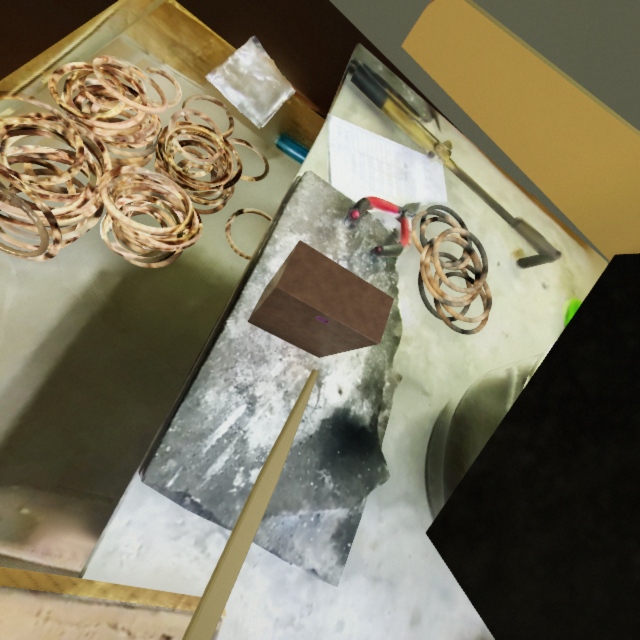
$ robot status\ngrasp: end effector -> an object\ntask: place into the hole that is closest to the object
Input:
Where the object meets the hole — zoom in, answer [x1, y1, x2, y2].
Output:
[230, 250, 390, 410]
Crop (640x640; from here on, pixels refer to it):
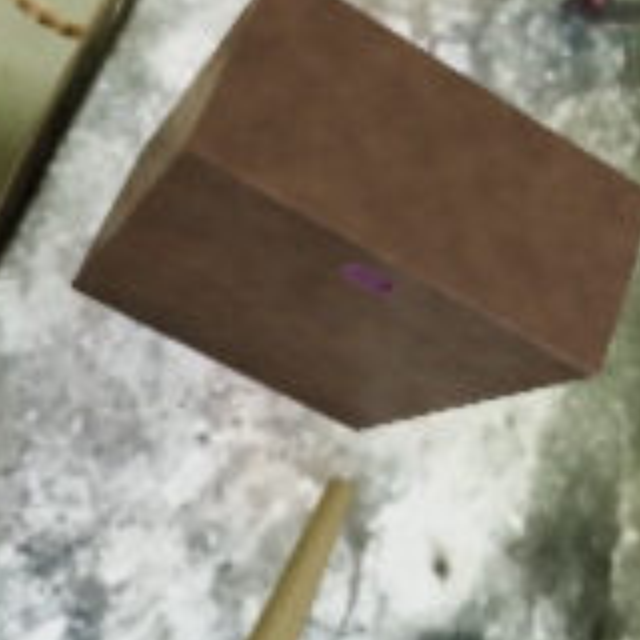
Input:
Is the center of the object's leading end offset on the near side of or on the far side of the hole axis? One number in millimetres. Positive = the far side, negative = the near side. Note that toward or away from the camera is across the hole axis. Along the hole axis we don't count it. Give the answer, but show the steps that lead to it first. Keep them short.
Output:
Leading end at (343, 482), hole at (369, 280)
Gap along the axis ≈ 23.3 mm
Pushed straight in, it lands at (420, 285)
Its miss has a component of 14.0 px to the near side
Scale that way ≈ 3.35 px/mm
Offset = 14.0 / 3.35 = 4.2 mm
So: -4.2
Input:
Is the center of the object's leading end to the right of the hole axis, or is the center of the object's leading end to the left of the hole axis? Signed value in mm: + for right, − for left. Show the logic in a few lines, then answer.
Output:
Leading end at (343, 482), hole at (369, 280)
Gap along the axis ≈ 23.3 mm
Pushed straight in, it lands at (420, 285)
Its miss has a component of 49.3 px right
Scale that way ≈ 8.99 px/mm
Offset = 49.3 / 8.99 = 5.5 mm
So: 5.5
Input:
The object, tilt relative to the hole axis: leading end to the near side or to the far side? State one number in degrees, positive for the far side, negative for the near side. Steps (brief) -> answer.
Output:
If it were straight, the object would be seen about 78° from end-on
It's seen about 75° from end-on
Its tail end leans 78 - 75 = 3° to the near side, so its leading end points to the far side
So: 3
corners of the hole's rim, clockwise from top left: (342, 272), (355, 264), (397, 287), (382, 294)
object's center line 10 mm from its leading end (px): (303, 573)
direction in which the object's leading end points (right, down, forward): [0.39, -0.82, 0.42]
